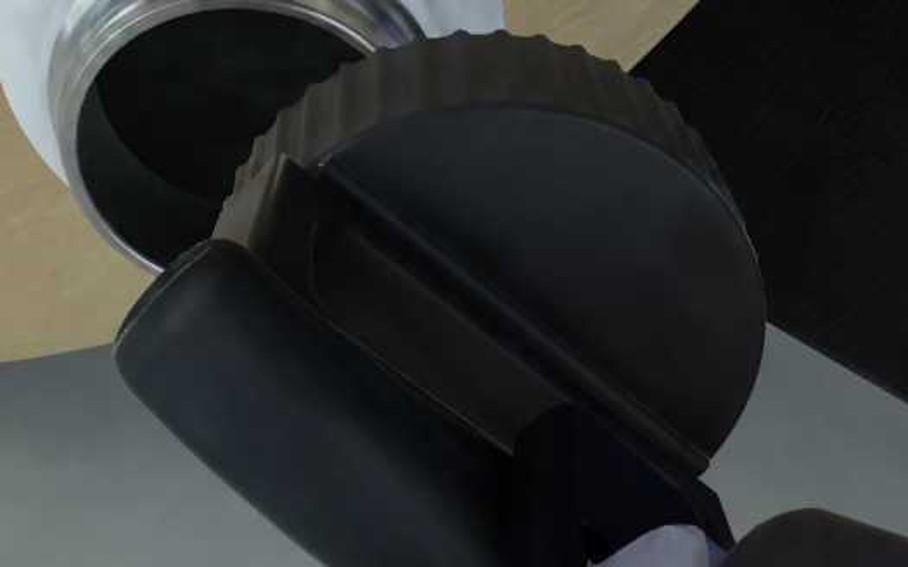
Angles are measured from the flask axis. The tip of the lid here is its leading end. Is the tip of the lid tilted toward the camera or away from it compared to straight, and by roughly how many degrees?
Away from the camera, 5°
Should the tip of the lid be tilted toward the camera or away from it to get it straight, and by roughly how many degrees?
Toward the camera, 5°
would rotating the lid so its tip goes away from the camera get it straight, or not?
no
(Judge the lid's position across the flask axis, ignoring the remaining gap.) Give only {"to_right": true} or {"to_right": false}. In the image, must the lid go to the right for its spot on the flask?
{"to_right": false}
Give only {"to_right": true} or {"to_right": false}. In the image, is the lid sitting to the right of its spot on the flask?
{"to_right": true}
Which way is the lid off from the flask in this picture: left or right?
right
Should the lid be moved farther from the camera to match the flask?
Yes
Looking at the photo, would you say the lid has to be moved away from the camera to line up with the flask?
Yes
